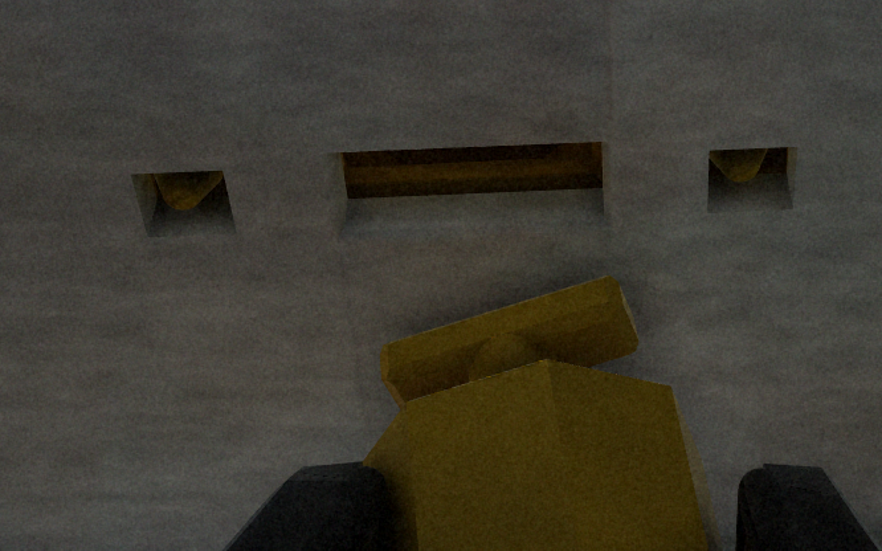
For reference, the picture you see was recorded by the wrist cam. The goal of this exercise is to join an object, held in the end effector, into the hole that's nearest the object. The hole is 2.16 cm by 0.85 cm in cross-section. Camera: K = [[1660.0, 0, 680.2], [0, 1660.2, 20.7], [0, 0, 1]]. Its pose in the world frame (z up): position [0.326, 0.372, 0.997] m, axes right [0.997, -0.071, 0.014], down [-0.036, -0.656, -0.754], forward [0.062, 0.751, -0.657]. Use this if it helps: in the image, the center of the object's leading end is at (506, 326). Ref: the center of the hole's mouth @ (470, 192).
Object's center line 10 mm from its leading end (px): (521, 429)
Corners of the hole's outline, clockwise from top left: (330, 158), (602, 147), (604, 224), (343, 236)
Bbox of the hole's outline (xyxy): [330, 147, 604, 236]
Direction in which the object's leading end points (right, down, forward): [-0.19, -0.65, 0.73]
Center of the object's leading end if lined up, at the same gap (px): (468, 258)
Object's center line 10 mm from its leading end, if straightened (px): (505, 427)
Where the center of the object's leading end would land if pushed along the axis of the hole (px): (507, 260)
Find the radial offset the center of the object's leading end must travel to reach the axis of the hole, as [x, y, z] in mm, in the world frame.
[-2.5, 0.3, 8.2]
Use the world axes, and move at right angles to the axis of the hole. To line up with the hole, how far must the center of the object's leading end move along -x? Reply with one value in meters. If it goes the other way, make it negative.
+0.0025
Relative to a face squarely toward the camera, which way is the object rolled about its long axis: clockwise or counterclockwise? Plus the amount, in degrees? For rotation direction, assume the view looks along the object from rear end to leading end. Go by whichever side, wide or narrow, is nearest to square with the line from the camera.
12° counterclockwise
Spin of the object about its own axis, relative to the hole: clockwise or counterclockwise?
Counterclockwise
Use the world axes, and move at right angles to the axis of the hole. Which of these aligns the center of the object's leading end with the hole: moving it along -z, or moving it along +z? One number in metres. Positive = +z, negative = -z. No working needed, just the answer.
+0.0082
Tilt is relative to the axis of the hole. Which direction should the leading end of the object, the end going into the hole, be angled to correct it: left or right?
right
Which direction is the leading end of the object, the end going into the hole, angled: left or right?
left
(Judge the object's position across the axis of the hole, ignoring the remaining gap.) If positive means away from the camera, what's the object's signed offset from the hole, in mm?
+8.0 mm
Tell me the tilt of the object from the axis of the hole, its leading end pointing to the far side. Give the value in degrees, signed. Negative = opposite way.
-2
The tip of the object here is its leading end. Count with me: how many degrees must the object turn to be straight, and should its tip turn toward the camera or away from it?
2 degrees, away from the camera.
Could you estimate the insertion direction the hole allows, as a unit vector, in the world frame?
[0.00, 1.00, -0.04]
